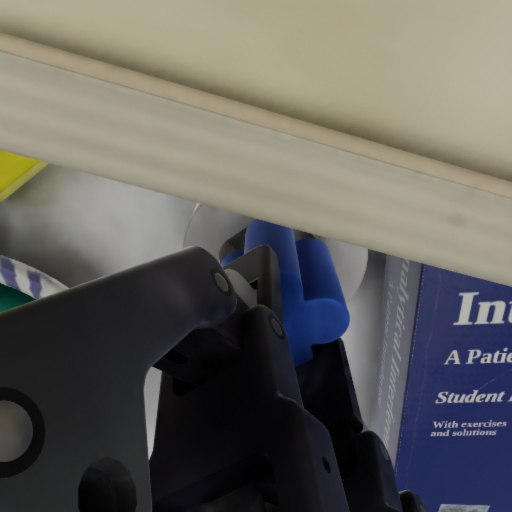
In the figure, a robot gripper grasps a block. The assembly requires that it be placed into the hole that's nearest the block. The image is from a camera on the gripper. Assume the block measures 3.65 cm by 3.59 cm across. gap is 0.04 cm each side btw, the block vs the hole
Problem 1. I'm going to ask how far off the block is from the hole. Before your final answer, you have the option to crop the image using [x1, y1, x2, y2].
[180, 130, 390, 340]
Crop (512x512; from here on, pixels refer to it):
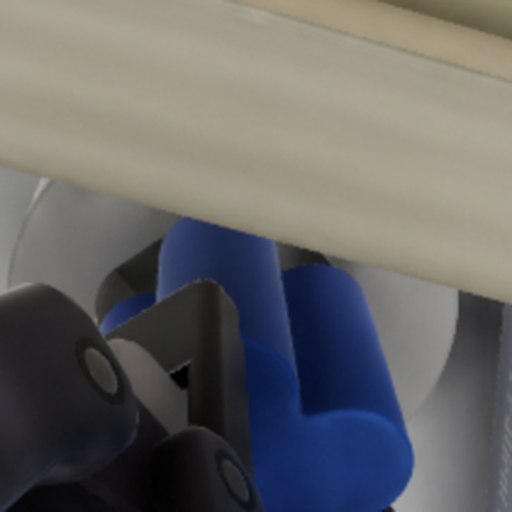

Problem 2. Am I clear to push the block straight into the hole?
Not yet. Roll the block 19° clockwise, as seen from its back end. Then guide it straight in.

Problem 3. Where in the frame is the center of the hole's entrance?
[231, 319]

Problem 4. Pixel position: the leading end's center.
[231, 326]

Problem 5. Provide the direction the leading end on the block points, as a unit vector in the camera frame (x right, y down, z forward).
[0.01, -0.48, 0.88]

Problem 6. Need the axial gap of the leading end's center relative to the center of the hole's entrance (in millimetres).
3.3 mm

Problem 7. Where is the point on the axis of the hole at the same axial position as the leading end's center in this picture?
[231, 328]

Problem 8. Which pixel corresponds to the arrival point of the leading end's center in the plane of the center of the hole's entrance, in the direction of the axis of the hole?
[231, 316]
